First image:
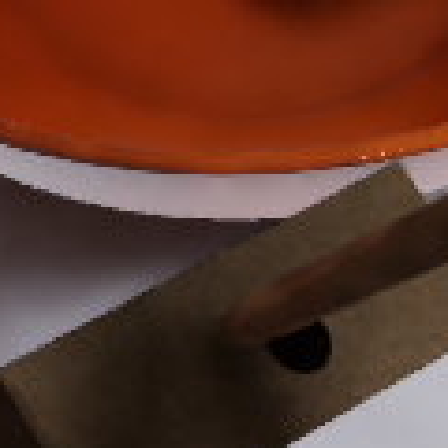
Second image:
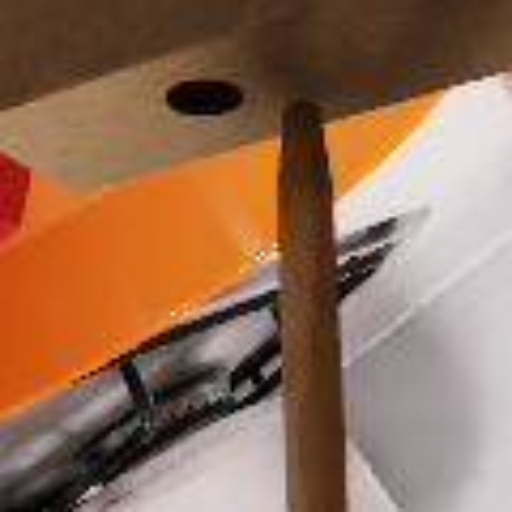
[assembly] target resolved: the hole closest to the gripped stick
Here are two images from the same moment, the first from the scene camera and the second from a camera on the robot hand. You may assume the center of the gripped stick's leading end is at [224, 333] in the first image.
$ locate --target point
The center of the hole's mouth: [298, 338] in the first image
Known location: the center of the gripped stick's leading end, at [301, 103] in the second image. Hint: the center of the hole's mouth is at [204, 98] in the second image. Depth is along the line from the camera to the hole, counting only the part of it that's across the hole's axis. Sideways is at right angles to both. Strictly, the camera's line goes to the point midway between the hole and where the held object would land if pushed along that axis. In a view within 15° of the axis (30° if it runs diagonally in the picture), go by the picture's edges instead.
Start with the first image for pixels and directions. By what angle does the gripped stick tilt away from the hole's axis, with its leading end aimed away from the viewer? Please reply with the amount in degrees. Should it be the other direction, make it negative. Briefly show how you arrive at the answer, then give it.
If it were straight, the gripped stick would be seen about 37° from end-on
It's seen about 34° from end-on
Its back end leans 37 - 34 = 3° toward the viewer, so its leading end points away from the viewer
Answer: 3
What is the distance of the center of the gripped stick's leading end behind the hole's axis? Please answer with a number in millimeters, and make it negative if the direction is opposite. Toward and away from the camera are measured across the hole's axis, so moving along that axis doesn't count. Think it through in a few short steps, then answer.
The first image: leading end at [224, 333], hole at [298, 338]
The second image: leading end at [301, 103], hole at [204, 98]
Let g be the gap along the axis, d the offset away from the first image's camera, and s the offset downward in the first image
s ≈ -3.9 mm
In the first image it looks -5.4 mm out along the axis: 0.62 g + 0.78 d + 0.01 s = -5.4
In the second image it looks 0.5 mm out along the axis: 0.89 g + 0.25 d - 0.37 s = 0.5
Solving: g = 1.1 mm, d = -7.8 mm
Answer: -7.8
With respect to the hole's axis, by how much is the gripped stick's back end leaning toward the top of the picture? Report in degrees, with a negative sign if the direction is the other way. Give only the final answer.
-3
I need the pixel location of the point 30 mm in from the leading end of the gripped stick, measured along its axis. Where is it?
[418, 242]
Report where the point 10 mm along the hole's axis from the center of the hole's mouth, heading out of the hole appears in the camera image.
[359, 304]
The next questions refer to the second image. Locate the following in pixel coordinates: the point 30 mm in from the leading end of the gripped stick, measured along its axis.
[314, 428]
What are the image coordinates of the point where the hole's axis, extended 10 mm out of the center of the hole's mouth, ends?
[204, 204]
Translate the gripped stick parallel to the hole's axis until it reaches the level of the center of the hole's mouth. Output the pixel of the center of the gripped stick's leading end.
[301, 92]
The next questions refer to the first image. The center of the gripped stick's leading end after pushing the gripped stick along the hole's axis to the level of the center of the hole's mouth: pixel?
[218, 336]
